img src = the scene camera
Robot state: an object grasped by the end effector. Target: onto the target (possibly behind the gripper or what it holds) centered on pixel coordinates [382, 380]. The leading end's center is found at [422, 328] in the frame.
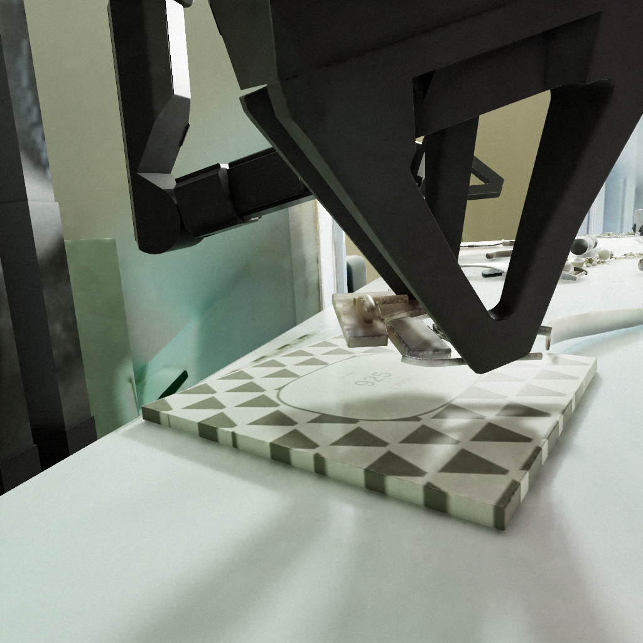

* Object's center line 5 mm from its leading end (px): [424, 312]
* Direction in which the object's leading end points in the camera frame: [-0.02, 0.92, 0.40]
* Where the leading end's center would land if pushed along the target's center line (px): [423, 372]
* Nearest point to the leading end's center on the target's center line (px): [380, 334]
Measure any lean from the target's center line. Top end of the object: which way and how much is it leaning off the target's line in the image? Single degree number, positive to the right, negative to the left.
7°
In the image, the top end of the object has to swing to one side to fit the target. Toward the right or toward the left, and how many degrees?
Toward the left, 7°
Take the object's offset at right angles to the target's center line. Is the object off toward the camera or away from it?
away
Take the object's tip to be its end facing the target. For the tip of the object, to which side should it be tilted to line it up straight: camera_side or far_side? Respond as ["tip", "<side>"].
["tip", "camera_side"]
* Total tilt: 14°
